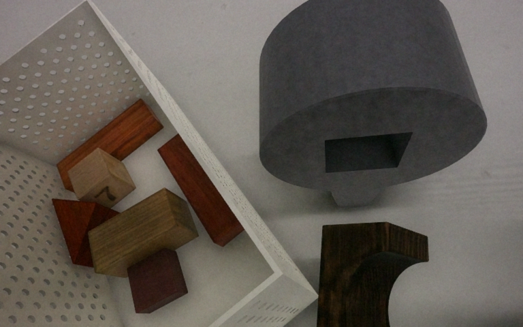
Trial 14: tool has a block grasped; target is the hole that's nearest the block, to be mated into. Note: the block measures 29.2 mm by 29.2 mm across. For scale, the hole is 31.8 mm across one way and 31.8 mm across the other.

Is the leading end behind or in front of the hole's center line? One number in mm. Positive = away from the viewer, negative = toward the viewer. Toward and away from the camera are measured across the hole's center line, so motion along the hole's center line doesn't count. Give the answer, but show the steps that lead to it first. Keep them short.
Leading end at [373, 230], hole at [364, 155]
Gap along the axis ≈ 29.3 mm
Pushed straight in, it lands at [363, 163]
Its miss has a component of 8.8 px away from the viewer
Scale that way ≈ 0.98 px/mm
Offset = 8.8 / 0.98 = 9.0 mm
Final answer: 9.0
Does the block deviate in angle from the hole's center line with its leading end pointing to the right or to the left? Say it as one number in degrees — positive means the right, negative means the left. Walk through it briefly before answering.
Leading end at [373, 230]
30 mm back along its center line: [373, 311]
If it were straight, that would be at [386, 312]
The difference has a component of 13.0 px to the left
At about 2.87 px/mm, that's 13.0 / 2.87 = 4.5 mm
Its tail end leans asin(4.5 / 30) = 9° that way, so its leading end points to the right
Final answer: 9
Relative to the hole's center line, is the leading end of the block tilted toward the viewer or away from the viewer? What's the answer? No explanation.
toward
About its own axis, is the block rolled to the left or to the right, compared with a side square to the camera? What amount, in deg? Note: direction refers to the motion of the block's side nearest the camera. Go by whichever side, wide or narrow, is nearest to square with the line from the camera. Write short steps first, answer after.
Across its leading end, its midline runs from [344, 231] to [409, 229]
Square to the camera, that would run from [336, 227] to [413, 232]
So it's rolled about 33° to the left
Final answer: 33° left
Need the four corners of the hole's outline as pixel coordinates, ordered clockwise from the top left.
[324, 140], [413, 131], [397, 167], [325, 173]
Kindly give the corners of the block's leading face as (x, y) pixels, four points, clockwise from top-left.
[321, 224], [387, 221], [428, 235], [363, 236]
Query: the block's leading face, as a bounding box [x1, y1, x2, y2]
[321, 221, 428, 236]
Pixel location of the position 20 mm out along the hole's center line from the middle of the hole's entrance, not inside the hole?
[371, 200]
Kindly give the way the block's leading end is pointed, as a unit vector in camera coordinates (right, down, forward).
[0.12, -0.94, 0.33]
